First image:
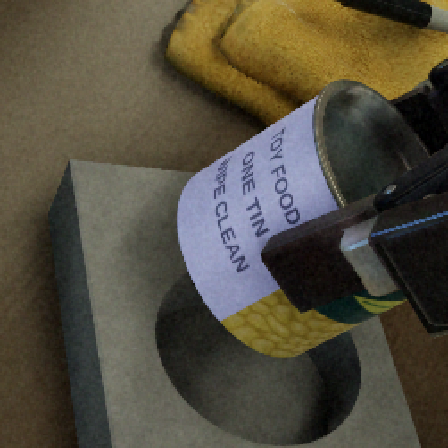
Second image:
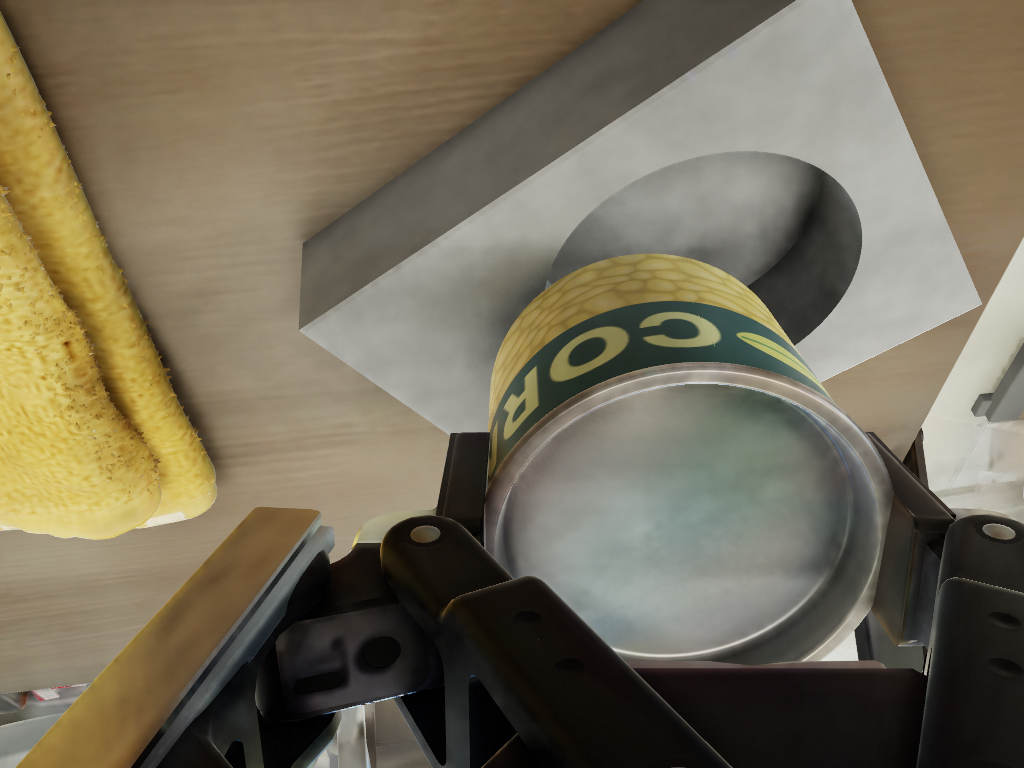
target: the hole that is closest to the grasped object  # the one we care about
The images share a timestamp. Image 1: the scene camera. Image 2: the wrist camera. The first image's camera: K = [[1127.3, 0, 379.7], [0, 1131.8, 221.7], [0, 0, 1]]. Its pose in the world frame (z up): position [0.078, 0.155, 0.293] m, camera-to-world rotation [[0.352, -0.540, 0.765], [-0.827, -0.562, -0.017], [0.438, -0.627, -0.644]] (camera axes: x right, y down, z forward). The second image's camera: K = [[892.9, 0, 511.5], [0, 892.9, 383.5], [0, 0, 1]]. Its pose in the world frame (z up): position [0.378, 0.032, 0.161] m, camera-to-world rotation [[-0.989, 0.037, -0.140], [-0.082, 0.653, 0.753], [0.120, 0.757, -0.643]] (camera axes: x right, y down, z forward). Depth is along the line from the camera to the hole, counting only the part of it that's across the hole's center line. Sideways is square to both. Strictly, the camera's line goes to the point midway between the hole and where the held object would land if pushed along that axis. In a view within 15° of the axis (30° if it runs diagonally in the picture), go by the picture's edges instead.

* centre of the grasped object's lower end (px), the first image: [253, 261]
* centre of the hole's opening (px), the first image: [261, 348]
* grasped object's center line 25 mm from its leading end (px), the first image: [313, 227]
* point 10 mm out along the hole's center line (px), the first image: [273, 329]
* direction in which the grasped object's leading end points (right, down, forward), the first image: [-0.77, 0.43, 0.47]
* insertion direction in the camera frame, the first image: [-0.44, 0.63, 0.64]
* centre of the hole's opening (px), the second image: [701, 286]
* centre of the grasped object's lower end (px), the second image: [639, 396]
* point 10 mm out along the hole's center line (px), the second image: [714, 319]
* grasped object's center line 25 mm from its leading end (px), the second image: [656, 456]
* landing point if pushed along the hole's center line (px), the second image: [625, 344]
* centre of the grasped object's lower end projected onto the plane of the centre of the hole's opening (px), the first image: [235, 291]

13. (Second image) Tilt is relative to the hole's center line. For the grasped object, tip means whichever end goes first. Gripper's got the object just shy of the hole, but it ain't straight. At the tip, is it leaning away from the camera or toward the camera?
Away

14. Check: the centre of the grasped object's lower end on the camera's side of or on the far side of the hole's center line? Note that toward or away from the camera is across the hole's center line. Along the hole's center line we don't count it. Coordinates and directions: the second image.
far side

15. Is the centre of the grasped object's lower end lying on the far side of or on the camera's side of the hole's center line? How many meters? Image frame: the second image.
0.0101 m to the far side

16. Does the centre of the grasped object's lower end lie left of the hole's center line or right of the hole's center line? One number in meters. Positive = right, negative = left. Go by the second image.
-0.0195

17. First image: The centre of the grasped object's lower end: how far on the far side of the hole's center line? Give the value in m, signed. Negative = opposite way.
0.0144

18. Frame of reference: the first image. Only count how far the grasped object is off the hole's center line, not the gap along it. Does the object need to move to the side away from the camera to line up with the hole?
No
